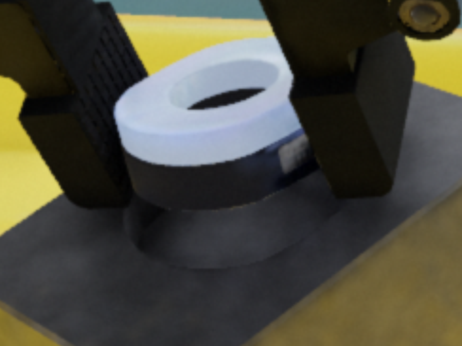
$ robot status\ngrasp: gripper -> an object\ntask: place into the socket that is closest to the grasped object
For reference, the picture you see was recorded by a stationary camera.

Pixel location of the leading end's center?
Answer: (241,157)
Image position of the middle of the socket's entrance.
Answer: (243,190)
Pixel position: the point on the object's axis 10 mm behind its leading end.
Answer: (222,83)
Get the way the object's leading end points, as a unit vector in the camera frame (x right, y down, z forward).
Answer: [0.26, 0.85, 0.47]
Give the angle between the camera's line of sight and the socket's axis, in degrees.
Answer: 57 degrees
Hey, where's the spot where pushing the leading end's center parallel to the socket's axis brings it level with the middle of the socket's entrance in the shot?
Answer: (247,180)
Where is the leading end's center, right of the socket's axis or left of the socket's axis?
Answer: right
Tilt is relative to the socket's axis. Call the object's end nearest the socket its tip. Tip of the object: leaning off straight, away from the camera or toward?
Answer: Toward
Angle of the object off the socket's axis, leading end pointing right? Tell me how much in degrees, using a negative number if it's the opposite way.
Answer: -2
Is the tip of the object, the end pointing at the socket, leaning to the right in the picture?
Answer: No
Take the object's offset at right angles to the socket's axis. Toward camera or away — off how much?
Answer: 1.9 mm away from the camera.
